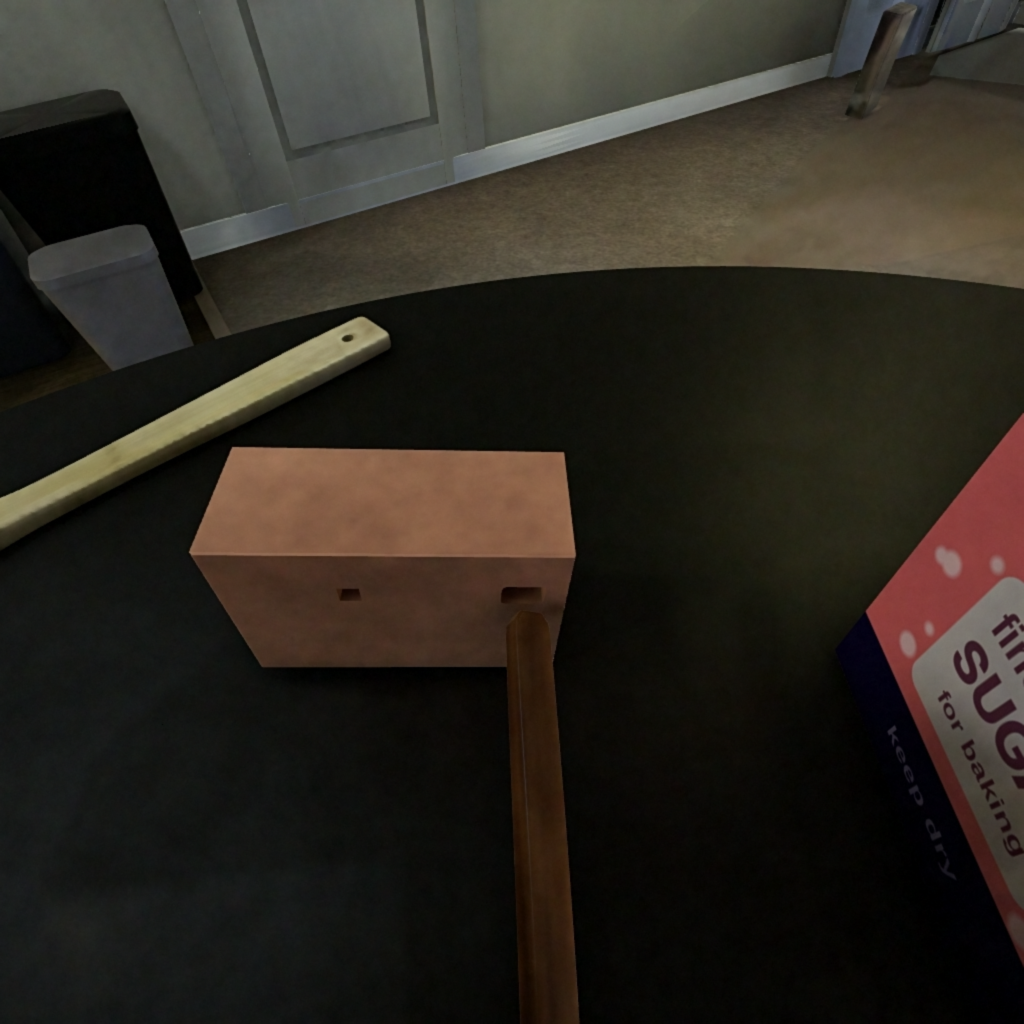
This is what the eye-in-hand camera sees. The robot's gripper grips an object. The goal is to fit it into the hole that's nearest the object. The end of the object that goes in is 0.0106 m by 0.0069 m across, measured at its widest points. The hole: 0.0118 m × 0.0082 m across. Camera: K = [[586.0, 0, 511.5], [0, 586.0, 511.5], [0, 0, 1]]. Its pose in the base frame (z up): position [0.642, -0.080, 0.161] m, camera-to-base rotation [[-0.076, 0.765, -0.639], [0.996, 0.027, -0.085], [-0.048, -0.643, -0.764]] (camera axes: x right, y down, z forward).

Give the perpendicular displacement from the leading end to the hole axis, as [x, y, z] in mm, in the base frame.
[0.1, -0.7, 3.7]
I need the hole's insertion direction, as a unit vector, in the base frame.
[-1.00, -0.10, 0.00]
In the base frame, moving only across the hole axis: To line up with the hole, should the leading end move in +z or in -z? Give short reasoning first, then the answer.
Move right ≈ -0.8 mm, along [-0.10, 1.00, -0.01]
Move away from the camera ≈ -3.7 mm, along [0.00, -0.01, -1.00]
z: -0.8 × -0.01 + -3.7 × -1.0 = 3.7 mm
=> +z
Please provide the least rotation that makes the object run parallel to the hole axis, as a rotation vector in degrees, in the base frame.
[1, -5, 0]
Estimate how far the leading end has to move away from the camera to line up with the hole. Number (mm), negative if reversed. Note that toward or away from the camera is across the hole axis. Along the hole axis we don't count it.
-3.7
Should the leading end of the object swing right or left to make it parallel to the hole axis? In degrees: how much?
0°
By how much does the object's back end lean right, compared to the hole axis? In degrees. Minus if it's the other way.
0
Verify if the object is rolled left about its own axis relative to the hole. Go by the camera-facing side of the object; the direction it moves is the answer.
No
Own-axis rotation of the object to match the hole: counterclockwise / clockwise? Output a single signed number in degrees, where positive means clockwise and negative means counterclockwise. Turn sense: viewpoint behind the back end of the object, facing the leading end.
-22
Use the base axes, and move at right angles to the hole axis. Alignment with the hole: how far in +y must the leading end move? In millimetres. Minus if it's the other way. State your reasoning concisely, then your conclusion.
Move right ≈ -0.8 mm, along [-0.10, 1.00, -0.01]
Move away from the camera ≈ -3.7 mm, along [0.00, -0.01, -1.00]
y: -0.8 × 1.0 + -3.7 × -0.01 = -0.8 mm
=> -0.8
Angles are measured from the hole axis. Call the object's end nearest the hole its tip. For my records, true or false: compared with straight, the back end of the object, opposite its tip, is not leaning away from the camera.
False
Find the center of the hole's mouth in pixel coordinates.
(523, 595)
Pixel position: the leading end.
(526, 614)
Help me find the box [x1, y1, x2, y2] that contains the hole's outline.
[500, 586, 546, 603]
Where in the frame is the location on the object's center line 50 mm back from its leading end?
(536, 827)
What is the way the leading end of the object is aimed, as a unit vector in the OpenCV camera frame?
[-0.03, -0.82, 0.57]
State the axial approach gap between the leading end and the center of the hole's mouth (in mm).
3.7 mm
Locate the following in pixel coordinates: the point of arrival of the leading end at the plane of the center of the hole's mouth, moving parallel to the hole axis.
(526, 602)
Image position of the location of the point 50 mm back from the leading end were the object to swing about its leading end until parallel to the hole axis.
(536, 823)
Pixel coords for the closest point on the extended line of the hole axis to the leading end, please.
(523, 607)
